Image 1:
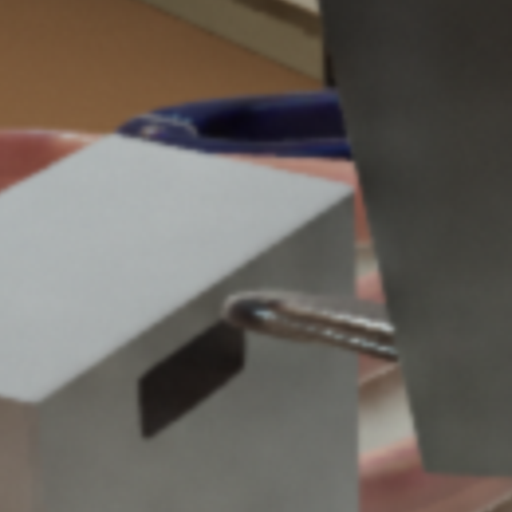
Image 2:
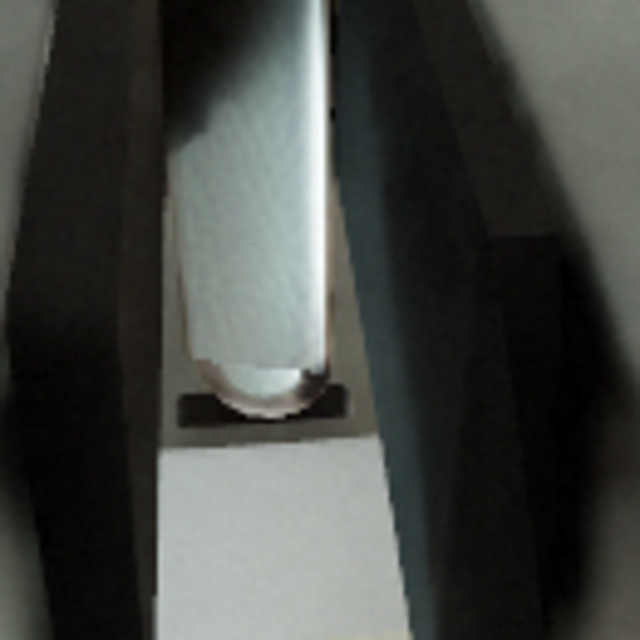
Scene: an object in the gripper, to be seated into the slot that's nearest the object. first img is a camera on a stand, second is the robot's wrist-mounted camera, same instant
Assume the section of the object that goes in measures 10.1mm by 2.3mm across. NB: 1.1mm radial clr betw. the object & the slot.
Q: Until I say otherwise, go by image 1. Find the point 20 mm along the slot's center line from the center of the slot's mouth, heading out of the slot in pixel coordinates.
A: (493, 442)
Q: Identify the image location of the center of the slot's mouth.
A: (194, 372)
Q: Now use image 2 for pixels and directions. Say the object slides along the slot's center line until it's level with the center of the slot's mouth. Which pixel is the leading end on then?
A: (264, 449)
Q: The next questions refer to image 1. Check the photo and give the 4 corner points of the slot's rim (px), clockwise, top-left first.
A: (137, 377), (244, 303), (246, 368), (141, 446)
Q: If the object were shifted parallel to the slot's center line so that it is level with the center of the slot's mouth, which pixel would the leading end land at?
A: (192, 290)
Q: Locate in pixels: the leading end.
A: (233, 299)
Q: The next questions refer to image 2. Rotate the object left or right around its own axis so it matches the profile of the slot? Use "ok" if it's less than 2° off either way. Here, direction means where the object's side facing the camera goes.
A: right
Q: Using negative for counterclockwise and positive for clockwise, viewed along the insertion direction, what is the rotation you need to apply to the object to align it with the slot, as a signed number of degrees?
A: -18.7°
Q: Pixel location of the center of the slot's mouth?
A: (263, 405)
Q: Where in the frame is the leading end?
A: (263, 415)
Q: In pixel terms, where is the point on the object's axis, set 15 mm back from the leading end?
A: (252, 214)
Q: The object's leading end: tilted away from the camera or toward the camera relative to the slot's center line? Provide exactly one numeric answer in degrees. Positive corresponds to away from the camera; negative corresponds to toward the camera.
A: -0.5
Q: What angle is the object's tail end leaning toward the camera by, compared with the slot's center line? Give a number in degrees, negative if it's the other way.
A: -0.5
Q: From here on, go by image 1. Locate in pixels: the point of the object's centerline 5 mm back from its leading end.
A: (309, 317)
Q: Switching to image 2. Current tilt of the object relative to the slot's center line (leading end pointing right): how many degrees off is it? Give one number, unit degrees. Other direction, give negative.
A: +0.8
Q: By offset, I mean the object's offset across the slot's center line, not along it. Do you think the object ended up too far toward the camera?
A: Yes
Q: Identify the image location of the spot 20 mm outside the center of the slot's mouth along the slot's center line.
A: (253, 148)
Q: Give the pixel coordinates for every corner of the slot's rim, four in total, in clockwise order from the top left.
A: (174, 393), (347, 381), (355, 416), (175, 428)
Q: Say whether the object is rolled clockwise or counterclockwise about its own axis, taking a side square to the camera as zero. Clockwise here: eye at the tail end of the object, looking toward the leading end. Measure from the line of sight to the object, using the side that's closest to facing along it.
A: clockwise
